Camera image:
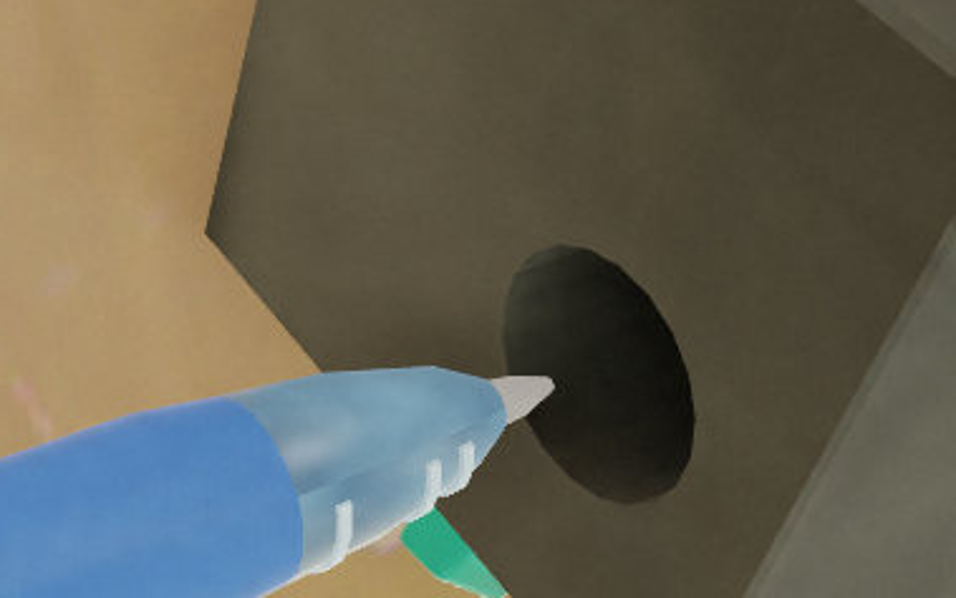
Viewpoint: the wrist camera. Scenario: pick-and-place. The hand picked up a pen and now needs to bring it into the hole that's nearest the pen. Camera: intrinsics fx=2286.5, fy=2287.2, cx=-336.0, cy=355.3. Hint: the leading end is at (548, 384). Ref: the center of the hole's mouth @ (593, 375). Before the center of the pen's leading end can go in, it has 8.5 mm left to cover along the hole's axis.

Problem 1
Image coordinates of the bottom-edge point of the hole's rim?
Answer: (647, 504)
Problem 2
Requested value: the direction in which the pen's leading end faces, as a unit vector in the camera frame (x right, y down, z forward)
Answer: [0.92, -0.29, 0.25]
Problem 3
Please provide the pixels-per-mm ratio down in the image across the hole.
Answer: 17.4
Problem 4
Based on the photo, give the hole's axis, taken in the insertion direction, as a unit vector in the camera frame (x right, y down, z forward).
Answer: [0.92, -0.29, 0.26]
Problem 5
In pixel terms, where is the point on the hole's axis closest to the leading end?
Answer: (472, 419)
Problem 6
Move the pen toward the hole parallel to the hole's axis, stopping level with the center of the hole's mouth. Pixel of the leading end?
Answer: (676, 338)
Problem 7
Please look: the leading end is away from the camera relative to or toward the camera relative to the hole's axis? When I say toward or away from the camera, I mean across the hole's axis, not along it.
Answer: Toward
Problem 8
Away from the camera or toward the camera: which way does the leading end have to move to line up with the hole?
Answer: Away
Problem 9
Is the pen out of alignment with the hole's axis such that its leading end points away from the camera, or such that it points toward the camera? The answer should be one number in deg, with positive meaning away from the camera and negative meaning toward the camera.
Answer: -1
